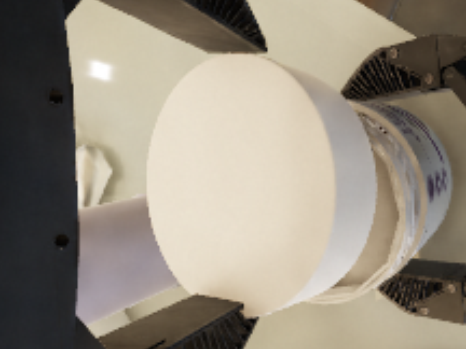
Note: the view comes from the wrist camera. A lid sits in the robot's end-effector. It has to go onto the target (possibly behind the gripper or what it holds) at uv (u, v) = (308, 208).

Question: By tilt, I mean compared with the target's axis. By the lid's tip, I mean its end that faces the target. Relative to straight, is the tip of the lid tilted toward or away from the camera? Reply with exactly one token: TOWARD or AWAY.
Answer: TOWARD

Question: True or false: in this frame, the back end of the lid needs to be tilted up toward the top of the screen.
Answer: False

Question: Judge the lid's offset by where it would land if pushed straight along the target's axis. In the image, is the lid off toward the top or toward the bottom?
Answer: Top

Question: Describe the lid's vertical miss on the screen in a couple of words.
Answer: Too far up

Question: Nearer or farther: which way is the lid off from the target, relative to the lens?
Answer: Farther
